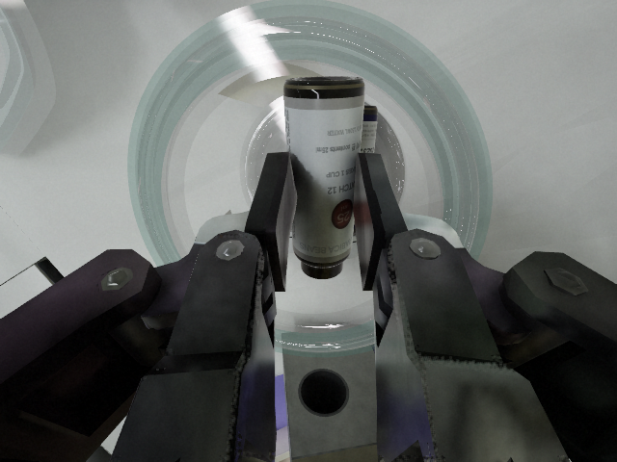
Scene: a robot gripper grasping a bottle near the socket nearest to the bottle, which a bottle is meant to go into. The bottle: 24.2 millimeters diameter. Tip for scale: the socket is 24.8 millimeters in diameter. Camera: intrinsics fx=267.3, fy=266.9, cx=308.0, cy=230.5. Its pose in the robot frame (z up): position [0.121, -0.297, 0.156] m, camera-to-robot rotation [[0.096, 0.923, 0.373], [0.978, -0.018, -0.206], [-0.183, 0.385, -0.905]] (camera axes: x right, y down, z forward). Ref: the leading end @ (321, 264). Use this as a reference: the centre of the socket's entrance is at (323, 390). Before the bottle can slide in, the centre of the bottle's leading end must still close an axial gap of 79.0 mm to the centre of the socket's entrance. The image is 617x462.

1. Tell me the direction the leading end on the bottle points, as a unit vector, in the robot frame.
[0.98, -0.11, -0.17]

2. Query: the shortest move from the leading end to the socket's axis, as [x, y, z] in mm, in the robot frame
[0.2, 2.1, -0.4]

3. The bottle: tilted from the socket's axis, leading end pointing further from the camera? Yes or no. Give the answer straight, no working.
yes

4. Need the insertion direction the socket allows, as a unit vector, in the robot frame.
[1.00, -0.09, 0.00]

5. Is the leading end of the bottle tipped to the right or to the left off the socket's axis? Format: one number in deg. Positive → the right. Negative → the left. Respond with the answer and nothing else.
0

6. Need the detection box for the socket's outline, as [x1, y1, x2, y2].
[300, 370, 346, 413]

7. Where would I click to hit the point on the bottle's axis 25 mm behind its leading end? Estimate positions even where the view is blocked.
(322, 214)

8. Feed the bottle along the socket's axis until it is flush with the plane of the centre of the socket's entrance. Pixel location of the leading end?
(319, 390)

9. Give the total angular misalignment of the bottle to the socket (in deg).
10
